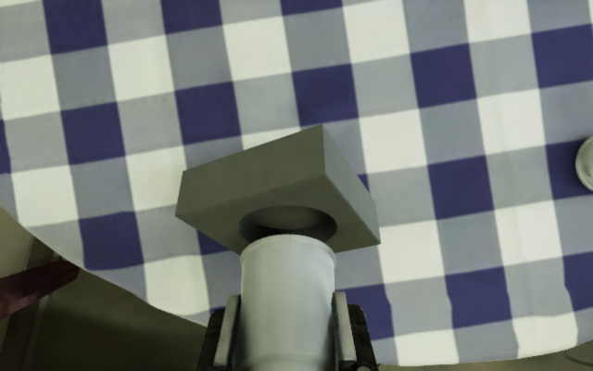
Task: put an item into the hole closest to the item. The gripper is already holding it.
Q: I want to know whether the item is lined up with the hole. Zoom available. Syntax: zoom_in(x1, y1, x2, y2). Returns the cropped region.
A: zoom_in(180, 140, 410, 370)
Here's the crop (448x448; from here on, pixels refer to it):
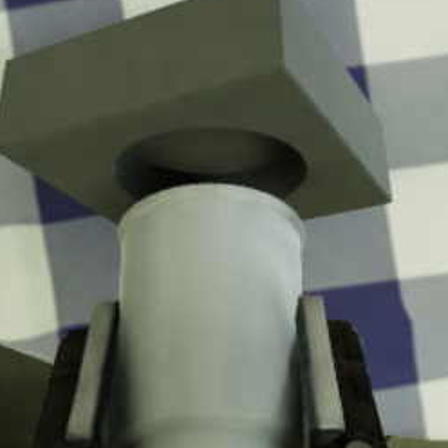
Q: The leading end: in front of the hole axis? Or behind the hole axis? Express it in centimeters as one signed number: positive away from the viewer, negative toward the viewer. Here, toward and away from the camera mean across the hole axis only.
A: 0.30
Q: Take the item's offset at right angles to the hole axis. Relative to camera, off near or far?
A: Far
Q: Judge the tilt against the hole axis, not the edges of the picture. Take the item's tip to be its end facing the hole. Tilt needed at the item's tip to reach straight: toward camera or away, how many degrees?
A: Toward, 10°
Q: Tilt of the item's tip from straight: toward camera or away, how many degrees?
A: Away, 10°
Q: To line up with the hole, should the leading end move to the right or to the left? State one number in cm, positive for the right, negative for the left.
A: -0.02
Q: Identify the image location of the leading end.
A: (211, 236)
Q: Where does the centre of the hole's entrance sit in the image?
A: (210, 174)
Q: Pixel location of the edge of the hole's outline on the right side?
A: (306, 174)
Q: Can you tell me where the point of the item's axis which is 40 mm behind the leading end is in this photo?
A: (210, 404)
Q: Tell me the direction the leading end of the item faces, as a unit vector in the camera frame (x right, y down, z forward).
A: [-0.01, -0.74, 0.67]
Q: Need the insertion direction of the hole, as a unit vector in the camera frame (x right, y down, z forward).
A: [-0.01, -0.84, 0.54]
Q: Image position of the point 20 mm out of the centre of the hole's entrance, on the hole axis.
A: (210, 251)
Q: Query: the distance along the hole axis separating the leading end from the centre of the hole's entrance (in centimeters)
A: 1.51 cm
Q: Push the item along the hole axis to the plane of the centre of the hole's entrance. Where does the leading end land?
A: (211, 179)
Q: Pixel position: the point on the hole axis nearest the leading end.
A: (210, 231)
